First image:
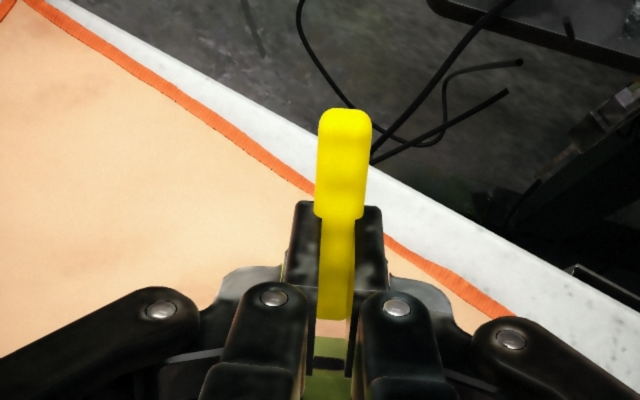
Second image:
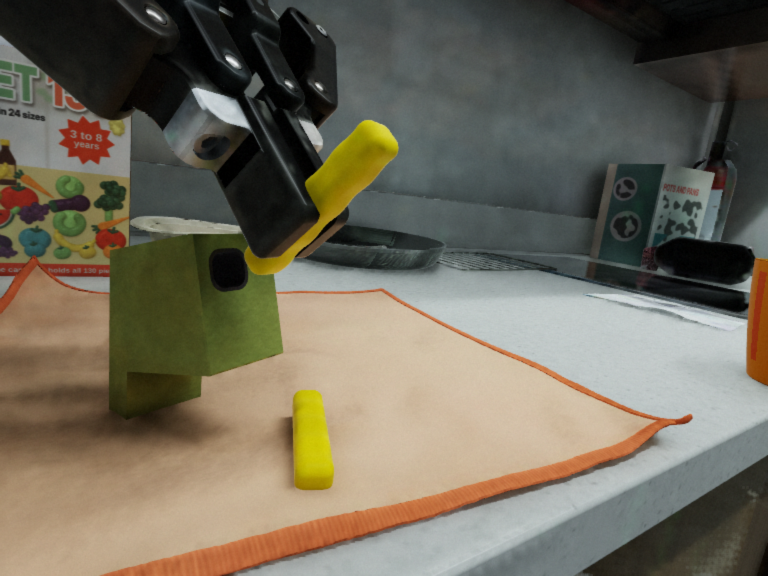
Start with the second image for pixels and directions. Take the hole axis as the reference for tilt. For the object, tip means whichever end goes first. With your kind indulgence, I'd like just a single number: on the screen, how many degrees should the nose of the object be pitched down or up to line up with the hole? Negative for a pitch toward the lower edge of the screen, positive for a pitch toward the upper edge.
+30°

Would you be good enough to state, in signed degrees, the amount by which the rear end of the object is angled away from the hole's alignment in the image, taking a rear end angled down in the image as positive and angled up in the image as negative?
-30°

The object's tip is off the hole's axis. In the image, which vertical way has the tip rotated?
Down
